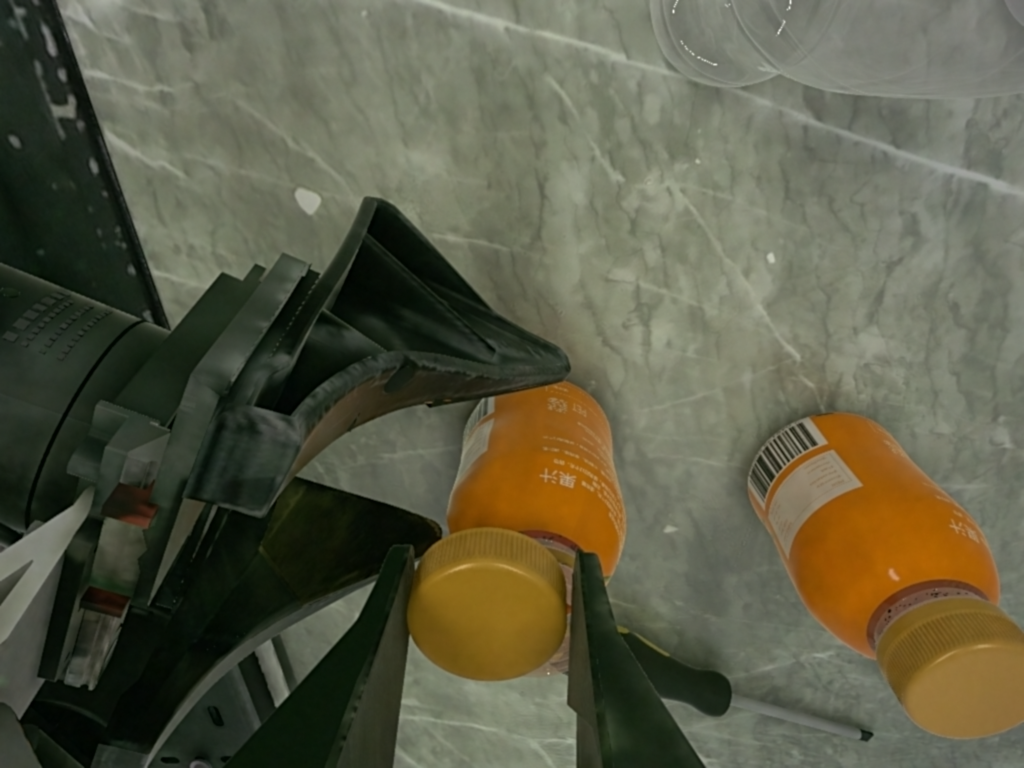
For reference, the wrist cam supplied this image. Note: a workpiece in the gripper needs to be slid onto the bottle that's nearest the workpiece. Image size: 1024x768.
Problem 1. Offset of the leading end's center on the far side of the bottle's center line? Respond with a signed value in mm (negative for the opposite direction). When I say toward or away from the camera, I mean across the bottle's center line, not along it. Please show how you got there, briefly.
Leading end at [489, 589], bottle at [533, 636]
Gap along the axis ≈ 6.2 mm
Pushed straight on, it lands at [491, 573]
Its miss has a component of 59.9 px towards the camera
Scale that way ≈ 2.7 px/mm
Offset = 59.9 / 2.7 = 22.2 mm
Final answer: -22.2
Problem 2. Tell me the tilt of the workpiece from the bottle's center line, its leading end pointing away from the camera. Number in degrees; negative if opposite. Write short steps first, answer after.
If it were straight, the workpiece would be seen about 43° from end-on
It's seen about 42° from end-on
Its tail end leans 43 - 42 = 1° towards the camera, so its leading end points away from the camera
Final answer: +1
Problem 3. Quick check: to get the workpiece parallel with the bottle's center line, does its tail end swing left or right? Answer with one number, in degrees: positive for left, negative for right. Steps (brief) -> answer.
Leading end at [489, 589]
10 mm back along its center line: [487, 617]
If it were straight, that would be at [486, 618]
The difference has a component of 0.7 px right
At about 4.01 px/mm, that's 0.7 / 4.01 = 0.2 mm
Its tail end leans asin(0.2 / 10) = 1° that way, so its leading end points left
Final answer: +1
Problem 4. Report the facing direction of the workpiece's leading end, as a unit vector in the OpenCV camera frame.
[0.03, -0.41, 0.91]
